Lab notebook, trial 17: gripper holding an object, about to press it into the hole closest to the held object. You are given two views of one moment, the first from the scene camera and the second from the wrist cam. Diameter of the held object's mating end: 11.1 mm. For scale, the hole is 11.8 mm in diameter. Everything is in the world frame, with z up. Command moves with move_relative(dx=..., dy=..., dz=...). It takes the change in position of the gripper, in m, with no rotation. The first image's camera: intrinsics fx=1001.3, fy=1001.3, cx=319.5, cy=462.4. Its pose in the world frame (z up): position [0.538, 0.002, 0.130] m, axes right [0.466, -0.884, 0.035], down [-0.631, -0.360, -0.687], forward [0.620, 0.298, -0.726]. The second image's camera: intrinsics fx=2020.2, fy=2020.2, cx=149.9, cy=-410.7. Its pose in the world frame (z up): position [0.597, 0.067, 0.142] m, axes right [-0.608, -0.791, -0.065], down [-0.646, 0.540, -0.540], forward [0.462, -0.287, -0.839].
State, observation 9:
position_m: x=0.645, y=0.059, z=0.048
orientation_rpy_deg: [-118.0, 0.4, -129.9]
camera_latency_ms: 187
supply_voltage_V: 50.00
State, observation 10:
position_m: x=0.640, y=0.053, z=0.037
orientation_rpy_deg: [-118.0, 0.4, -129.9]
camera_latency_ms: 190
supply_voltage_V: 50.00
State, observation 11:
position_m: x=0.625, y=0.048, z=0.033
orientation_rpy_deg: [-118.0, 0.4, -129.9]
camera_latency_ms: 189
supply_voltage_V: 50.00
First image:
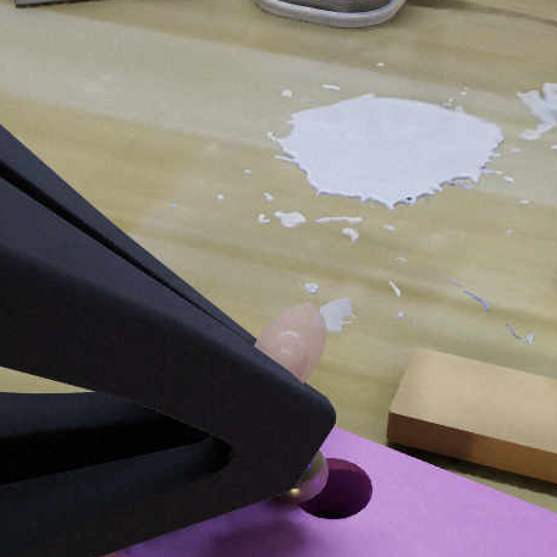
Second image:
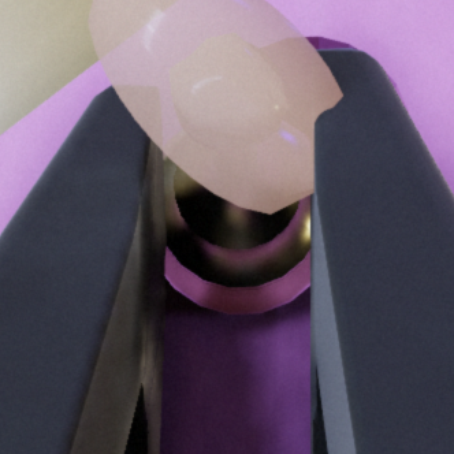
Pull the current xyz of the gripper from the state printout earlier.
x=0.625, y=0.048, z=0.033
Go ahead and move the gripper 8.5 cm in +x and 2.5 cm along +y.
move_relative(dx=0.085, dy=0.025, dz=0.000)
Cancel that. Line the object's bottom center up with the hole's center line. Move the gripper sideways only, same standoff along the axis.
move_relative(dx=0.001, dy=-0.006, dz=0.000)
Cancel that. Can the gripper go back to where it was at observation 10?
move_relative(dx=0.015, dy=0.005, dz=0.004)
